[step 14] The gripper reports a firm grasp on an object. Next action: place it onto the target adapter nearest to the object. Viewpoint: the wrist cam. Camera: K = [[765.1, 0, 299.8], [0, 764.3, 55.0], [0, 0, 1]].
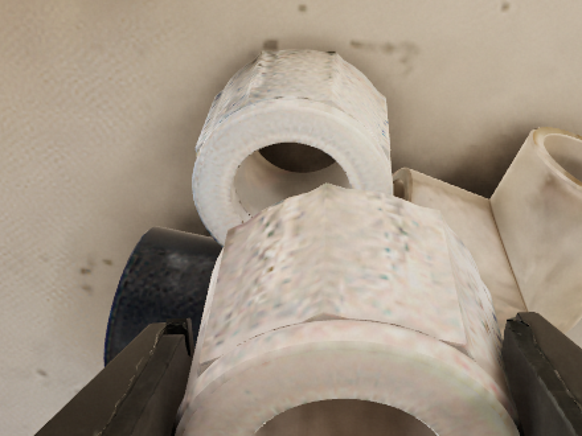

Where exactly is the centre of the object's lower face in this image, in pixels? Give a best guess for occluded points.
(344, 301)
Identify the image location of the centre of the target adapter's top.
(291, 195)
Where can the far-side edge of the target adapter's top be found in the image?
(285, 277)
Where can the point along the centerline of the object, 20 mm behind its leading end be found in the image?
(346, 423)
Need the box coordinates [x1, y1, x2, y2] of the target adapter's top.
[191, 105, 392, 276]
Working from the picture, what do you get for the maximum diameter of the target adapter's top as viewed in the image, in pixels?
203 px
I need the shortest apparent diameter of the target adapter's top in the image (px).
171 px
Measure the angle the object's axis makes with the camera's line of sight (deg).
42 deg
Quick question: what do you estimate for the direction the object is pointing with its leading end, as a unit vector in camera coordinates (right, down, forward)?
[0.05, -0.41, 0.91]
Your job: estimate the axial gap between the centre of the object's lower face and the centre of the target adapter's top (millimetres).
36 mm
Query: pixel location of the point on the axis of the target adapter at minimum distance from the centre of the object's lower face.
(271, 335)
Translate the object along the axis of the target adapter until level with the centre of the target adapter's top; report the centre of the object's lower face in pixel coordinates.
(347, 166)
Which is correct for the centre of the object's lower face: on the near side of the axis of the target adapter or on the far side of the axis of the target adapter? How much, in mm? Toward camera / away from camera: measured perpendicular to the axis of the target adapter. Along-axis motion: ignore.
Near side, 7 mm
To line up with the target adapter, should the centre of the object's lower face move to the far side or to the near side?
Far side
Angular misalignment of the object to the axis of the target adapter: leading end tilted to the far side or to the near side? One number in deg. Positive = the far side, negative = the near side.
-1
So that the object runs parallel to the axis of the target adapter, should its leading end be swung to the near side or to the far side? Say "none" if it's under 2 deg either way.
none
